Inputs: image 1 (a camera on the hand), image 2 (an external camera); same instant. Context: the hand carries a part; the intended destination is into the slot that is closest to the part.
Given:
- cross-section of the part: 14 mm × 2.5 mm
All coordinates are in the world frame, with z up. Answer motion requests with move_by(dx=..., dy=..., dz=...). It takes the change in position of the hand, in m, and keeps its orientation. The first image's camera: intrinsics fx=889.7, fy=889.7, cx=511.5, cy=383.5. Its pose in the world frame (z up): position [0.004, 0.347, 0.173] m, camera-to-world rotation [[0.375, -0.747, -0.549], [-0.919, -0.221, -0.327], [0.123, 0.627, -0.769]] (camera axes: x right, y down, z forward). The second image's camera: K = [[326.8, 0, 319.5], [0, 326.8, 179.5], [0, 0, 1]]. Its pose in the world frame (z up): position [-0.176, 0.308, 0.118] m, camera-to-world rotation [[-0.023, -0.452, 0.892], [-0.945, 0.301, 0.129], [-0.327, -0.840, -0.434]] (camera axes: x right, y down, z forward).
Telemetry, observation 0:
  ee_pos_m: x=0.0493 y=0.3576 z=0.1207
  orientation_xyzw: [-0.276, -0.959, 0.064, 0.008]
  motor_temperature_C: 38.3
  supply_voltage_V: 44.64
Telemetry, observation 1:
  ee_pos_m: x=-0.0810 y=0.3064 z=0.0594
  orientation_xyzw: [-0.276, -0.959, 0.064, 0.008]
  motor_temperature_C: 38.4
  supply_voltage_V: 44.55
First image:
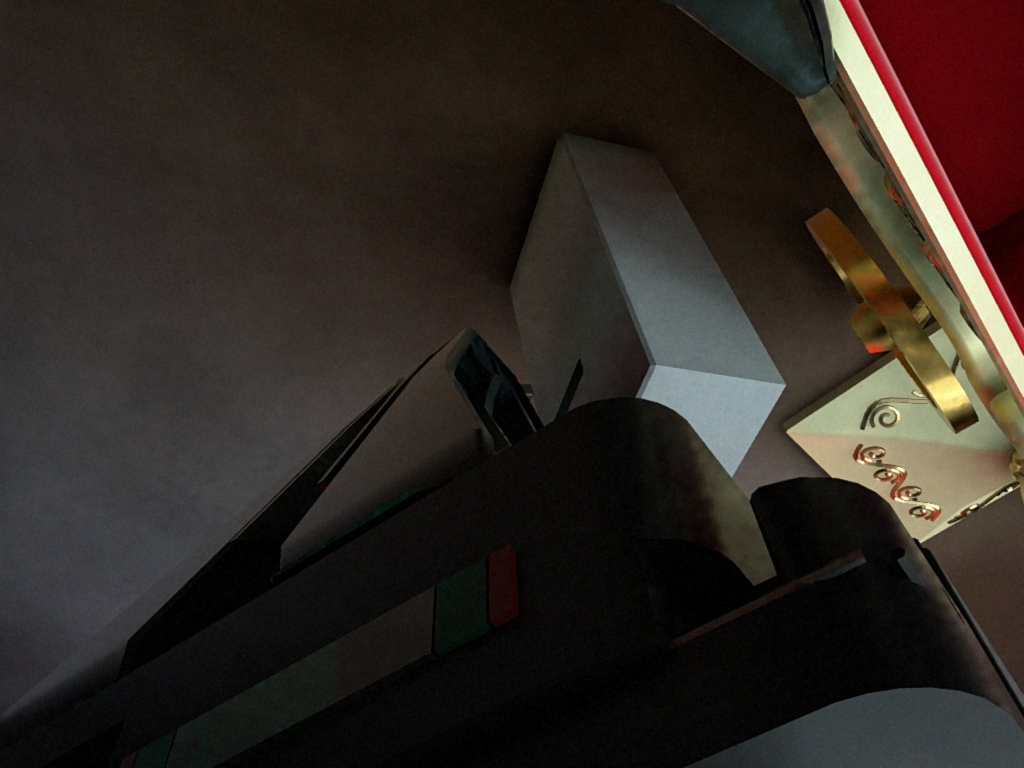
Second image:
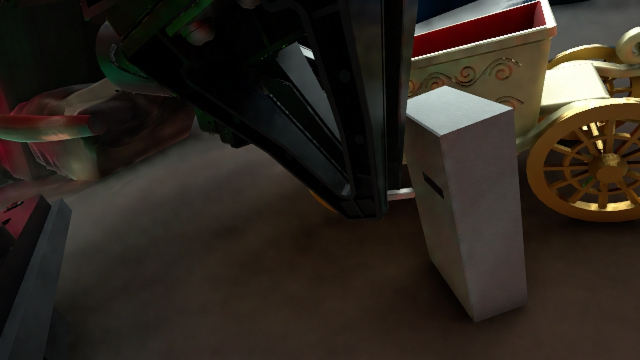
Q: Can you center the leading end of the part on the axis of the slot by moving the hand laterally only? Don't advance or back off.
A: move_by(dx=0.0002, dy=0.0000, dz=0.0002)
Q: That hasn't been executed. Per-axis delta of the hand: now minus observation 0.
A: x=-0.1303 y=-0.0512 z=-0.0613
